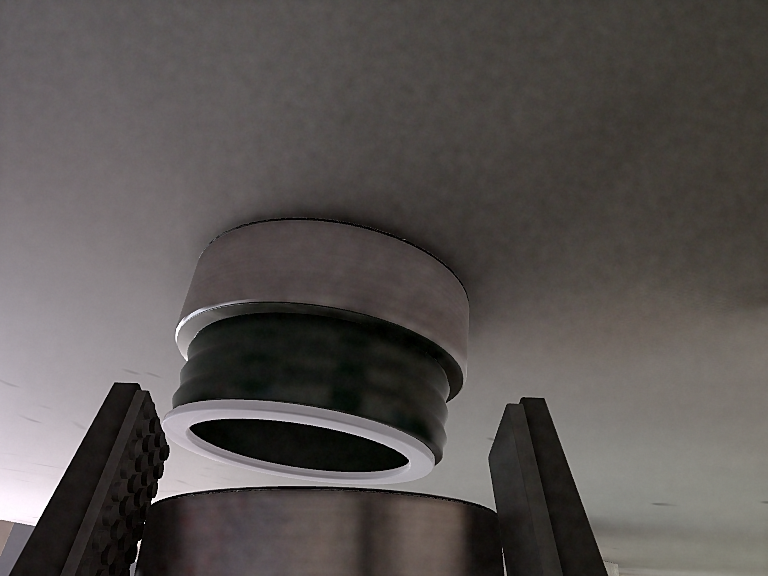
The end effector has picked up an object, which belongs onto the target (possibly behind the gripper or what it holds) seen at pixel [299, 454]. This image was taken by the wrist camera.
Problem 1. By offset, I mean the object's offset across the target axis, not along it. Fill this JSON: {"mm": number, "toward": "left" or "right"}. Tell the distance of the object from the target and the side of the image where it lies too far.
{"mm": 8.0, "toward": "right"}
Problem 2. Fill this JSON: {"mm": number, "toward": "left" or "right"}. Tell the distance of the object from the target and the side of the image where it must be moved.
{"mm": 8.0, "toward": "left"}
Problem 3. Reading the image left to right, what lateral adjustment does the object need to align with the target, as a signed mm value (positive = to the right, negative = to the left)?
-8.0 mm
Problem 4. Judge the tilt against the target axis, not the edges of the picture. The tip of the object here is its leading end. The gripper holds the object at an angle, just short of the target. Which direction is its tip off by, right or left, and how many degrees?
Left, 6 degrees
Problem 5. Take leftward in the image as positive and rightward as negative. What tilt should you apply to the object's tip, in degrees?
-6°
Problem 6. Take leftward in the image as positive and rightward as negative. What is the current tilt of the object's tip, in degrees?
6°
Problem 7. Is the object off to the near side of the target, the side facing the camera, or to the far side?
near
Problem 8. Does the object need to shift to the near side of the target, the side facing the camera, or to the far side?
far
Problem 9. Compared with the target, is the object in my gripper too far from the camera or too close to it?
It's too close to the camera.
